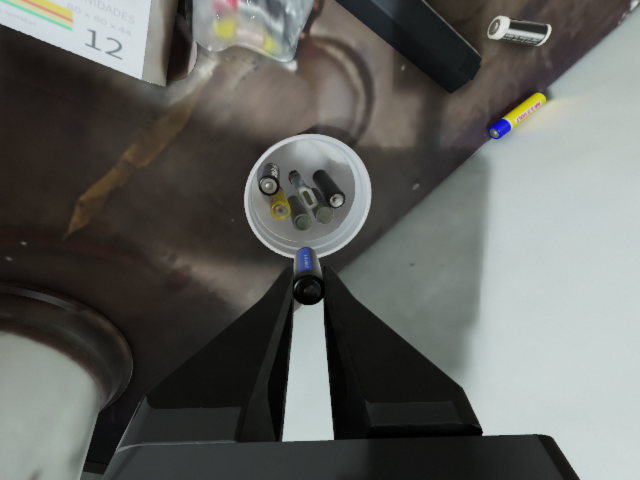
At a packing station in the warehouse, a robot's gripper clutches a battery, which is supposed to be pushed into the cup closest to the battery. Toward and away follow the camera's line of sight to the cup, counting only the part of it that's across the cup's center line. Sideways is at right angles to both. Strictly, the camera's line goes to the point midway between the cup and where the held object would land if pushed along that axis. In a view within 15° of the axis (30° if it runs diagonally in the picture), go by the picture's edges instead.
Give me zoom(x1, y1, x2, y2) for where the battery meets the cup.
zoom(170, 60, 460, 350)
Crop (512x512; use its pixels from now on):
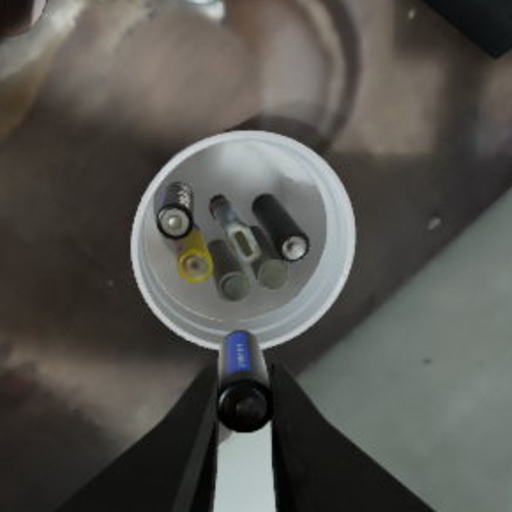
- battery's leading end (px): (240, 349)
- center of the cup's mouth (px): (249, 253)
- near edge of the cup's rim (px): (203, 148)
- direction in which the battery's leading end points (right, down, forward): [-0.08, -0.22, 0.97]
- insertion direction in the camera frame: [-0.22, -0.43, 0.88]
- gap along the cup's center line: 20.7 mm
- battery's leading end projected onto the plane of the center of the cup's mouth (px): (230, 323)
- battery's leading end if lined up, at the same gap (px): (261, 272)
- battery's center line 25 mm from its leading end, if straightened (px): (254, 391)

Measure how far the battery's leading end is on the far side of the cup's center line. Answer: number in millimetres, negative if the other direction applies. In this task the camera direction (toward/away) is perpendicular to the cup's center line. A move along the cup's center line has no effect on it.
22.6

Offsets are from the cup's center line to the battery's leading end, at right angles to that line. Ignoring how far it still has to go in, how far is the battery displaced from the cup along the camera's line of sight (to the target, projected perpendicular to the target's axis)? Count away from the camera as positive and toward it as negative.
+22.6 mm

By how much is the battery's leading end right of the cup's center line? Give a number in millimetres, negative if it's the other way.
-17.3

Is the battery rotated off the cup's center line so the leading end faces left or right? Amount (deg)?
2.4 deg right

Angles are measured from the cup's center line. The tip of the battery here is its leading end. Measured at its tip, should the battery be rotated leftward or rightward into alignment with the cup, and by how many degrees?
Leftward, 2.4°

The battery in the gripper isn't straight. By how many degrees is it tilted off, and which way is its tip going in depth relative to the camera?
15.6°, tip away from the camera

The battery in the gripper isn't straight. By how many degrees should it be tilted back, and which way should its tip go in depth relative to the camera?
15.6°, tip toward the camera
